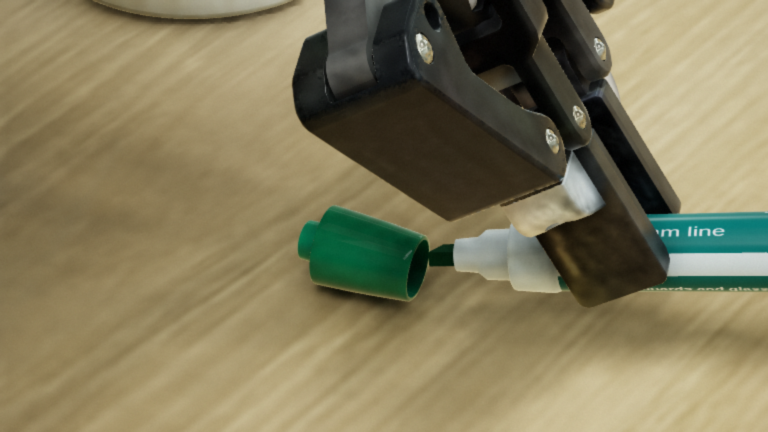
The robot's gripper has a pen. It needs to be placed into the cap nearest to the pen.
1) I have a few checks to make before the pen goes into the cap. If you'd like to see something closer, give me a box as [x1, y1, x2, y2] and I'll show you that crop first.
[330, 110, 560, 340]
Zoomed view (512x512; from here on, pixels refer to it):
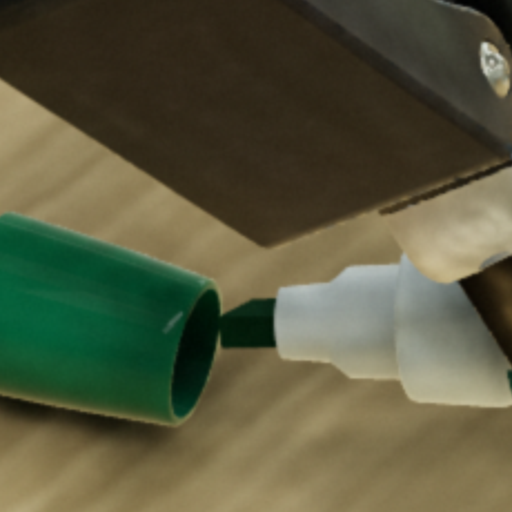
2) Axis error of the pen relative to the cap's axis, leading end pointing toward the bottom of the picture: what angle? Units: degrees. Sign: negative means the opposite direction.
+15
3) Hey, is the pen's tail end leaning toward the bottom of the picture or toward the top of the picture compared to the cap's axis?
Up
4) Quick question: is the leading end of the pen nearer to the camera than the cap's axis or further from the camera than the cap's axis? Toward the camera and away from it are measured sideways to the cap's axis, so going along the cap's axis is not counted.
Nearer
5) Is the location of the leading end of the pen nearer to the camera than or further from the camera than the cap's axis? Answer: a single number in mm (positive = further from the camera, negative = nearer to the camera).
-8
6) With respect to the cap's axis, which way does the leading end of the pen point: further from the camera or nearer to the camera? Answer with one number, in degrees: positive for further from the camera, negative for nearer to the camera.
-2
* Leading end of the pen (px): (222, 327)
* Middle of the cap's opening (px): (195, 353)
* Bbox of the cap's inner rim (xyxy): [171, 289, 219, 417]
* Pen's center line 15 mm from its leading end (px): (368, 325)
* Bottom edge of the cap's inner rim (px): (178, 417)
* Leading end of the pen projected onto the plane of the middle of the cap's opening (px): (182, 316)
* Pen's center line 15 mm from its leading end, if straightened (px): (362, 363)
